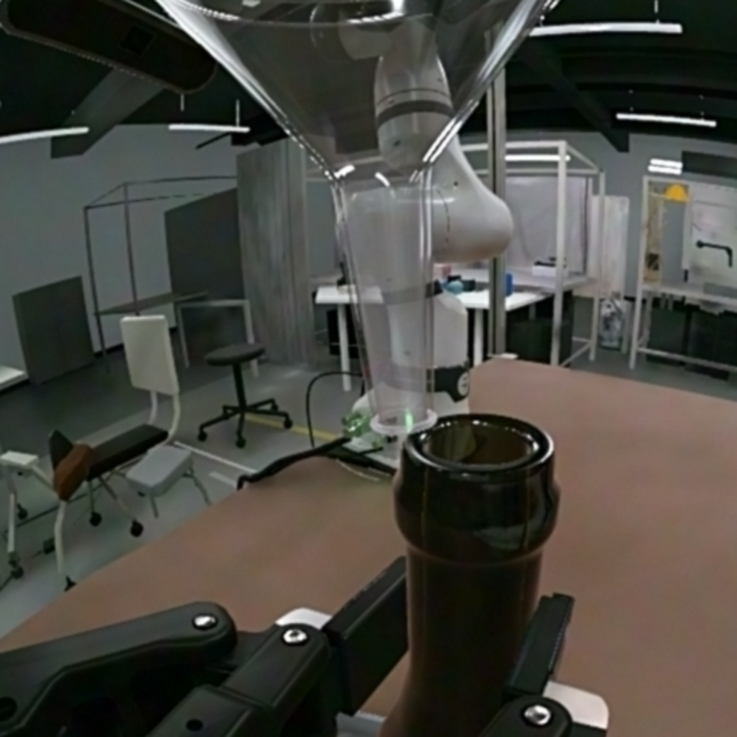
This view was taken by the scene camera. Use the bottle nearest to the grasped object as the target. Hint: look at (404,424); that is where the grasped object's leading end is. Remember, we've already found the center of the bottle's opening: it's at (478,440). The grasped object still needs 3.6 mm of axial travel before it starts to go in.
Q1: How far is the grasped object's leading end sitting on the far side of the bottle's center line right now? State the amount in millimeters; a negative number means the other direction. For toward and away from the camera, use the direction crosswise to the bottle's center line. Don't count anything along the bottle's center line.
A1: -0.6
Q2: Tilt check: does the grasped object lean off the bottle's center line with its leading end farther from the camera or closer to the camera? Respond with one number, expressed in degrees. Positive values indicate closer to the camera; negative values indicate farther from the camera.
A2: 2.7
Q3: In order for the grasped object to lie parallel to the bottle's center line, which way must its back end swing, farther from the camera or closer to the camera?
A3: Closer
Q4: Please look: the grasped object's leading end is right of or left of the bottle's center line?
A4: Left
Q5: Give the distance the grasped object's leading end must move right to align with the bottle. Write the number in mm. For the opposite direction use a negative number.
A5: 13.7
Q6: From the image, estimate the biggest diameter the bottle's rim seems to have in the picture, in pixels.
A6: 108
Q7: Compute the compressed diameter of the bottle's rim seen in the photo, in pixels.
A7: 44
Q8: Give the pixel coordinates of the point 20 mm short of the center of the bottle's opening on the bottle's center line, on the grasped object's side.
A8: (480,334)
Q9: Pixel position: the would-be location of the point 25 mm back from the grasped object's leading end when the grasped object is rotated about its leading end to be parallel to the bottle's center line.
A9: (398,286)
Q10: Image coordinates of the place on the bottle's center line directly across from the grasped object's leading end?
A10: (478,422)
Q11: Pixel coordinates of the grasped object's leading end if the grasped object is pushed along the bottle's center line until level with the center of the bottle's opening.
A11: (404,442)
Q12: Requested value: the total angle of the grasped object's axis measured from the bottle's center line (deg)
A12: 4.4
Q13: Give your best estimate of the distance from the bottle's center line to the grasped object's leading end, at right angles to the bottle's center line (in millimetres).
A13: 13.7
